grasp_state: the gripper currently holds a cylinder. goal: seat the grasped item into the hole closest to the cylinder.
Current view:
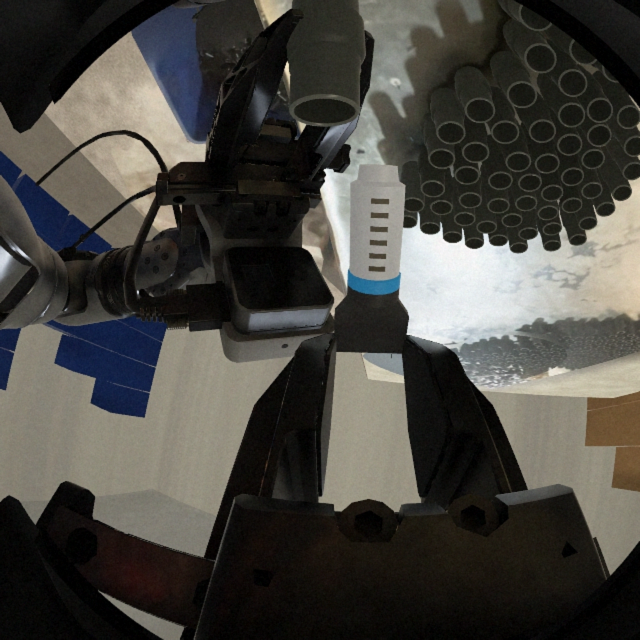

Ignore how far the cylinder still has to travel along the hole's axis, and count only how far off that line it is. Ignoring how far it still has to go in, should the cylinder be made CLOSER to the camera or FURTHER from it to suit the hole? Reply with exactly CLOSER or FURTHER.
FURTHER
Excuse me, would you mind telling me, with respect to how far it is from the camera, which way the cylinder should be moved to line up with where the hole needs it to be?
Farther from the camera
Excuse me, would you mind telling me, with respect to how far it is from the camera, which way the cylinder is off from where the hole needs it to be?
Too near the camera
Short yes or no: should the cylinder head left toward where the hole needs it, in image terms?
Yes
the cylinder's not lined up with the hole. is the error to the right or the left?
to the right
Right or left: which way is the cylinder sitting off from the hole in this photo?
right
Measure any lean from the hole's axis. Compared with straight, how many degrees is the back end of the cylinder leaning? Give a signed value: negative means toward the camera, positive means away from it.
+20.2°
